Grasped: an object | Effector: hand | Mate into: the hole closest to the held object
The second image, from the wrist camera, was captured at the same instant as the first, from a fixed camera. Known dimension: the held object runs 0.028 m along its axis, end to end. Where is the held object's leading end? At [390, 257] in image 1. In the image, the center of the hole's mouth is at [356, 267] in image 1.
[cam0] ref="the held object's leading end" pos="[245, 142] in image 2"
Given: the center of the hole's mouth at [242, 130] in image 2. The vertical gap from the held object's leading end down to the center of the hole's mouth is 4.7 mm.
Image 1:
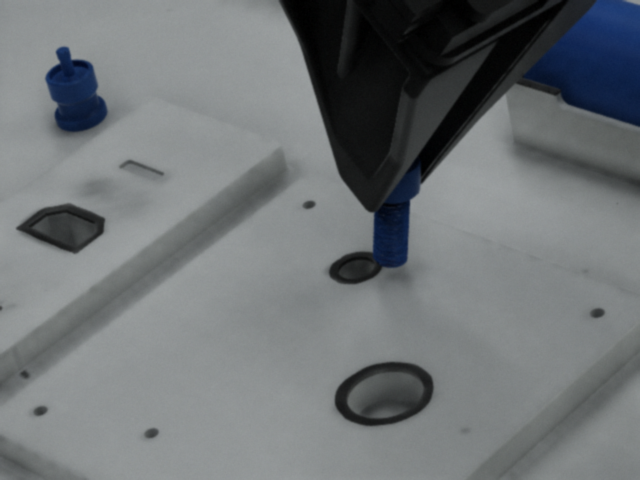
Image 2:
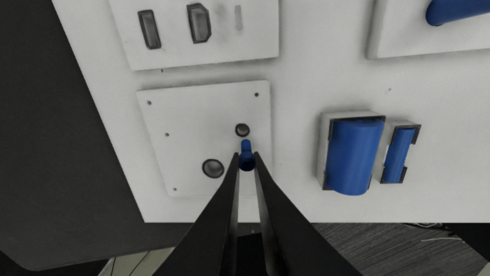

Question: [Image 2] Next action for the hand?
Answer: Tilt the object's tail end 7° to the left and 8° nearer to the camera, pivoting on its leading end. Shift the object 5.1 mm to the left and 8.7 mm nearer to the camera. Then slide it straight in.
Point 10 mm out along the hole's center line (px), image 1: [348, 233]
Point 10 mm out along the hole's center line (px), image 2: [241, 134]
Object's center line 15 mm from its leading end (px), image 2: [246, 153]
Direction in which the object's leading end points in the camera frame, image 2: [-0.01, -0.52, 0.85]
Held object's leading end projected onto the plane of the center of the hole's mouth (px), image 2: [246, 140]
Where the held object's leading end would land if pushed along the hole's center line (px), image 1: [393, 273]
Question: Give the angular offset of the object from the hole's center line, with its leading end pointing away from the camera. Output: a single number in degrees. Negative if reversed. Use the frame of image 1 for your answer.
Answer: 4
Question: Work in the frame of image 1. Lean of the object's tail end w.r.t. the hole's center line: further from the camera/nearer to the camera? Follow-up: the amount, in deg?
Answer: 4° nearer
